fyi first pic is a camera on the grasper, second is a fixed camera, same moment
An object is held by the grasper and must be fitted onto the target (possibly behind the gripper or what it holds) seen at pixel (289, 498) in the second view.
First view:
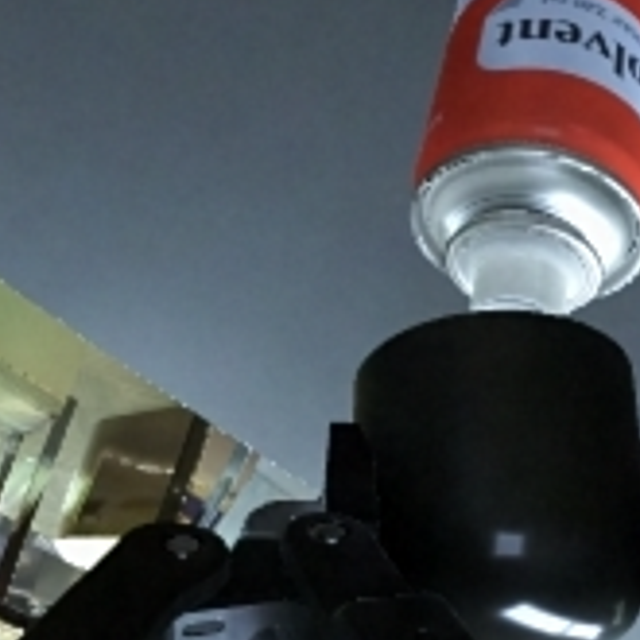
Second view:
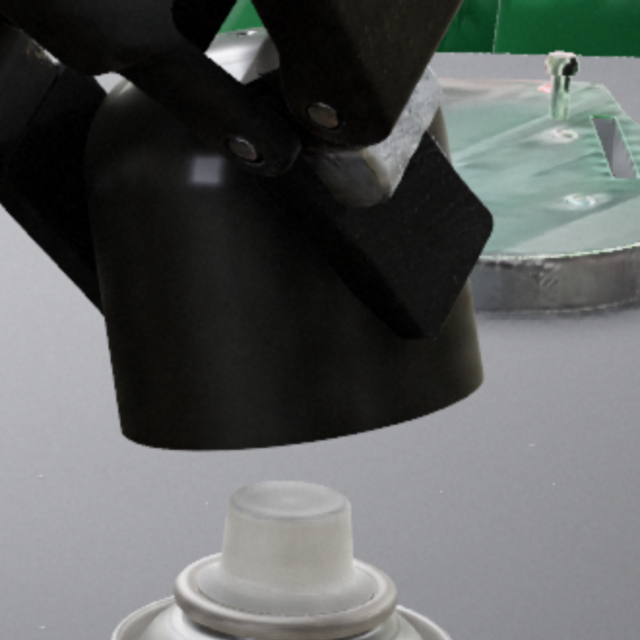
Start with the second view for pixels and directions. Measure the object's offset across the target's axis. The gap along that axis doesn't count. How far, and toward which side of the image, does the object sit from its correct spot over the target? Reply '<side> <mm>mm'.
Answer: right 1mm

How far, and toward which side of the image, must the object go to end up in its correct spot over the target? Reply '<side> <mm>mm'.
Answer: left 1mm

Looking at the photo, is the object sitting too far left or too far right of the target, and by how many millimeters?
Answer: Too far right, 1 mm

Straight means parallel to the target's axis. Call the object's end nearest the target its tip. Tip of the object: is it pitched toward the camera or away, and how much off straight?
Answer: Toward, 5°

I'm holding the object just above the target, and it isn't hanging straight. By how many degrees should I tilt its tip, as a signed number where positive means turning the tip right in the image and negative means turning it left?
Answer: -10°

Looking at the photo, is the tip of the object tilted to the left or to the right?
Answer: To the right.

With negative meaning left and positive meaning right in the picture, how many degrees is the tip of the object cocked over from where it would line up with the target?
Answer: 10°
